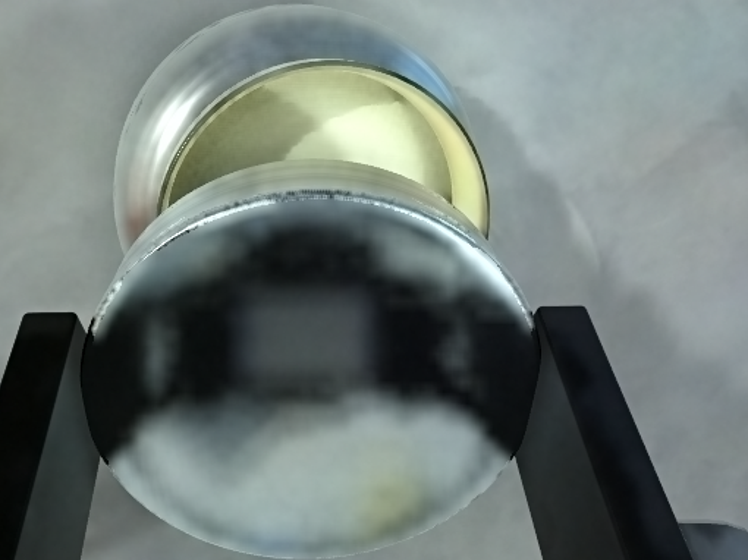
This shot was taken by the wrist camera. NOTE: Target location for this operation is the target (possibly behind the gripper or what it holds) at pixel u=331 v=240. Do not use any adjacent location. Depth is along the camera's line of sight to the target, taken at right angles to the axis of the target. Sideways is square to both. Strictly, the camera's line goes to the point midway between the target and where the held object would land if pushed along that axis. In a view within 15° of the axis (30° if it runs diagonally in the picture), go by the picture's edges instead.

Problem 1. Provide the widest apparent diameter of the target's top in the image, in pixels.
345 px
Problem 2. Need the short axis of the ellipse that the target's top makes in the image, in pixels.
321 px
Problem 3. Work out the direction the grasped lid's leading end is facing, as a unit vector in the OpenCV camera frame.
[-0.04, -0.43, 0.90]
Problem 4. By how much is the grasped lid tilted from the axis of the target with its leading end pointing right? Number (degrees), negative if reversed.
+10
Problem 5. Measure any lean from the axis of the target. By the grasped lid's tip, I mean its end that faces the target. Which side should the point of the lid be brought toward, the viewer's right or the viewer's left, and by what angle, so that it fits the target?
The viewer's left, 10°
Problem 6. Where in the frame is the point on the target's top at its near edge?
(252, 77)
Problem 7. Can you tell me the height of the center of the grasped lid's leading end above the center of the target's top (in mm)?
12.6 mm
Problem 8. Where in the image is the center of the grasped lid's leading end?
(311, 354)
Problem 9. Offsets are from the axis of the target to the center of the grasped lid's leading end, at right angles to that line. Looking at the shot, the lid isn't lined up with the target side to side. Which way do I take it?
Right
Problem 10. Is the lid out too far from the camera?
Yes
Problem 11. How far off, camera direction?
10.7 mm too far from the camera.
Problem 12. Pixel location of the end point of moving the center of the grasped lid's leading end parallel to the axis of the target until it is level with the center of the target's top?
(298, 319)
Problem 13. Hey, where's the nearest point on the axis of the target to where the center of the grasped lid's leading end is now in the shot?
(349, 265)
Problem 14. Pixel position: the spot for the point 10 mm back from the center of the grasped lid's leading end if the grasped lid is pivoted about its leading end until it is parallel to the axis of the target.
(324, 388)
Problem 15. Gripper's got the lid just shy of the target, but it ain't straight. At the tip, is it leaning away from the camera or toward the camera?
Toward
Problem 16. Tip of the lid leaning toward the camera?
Yes
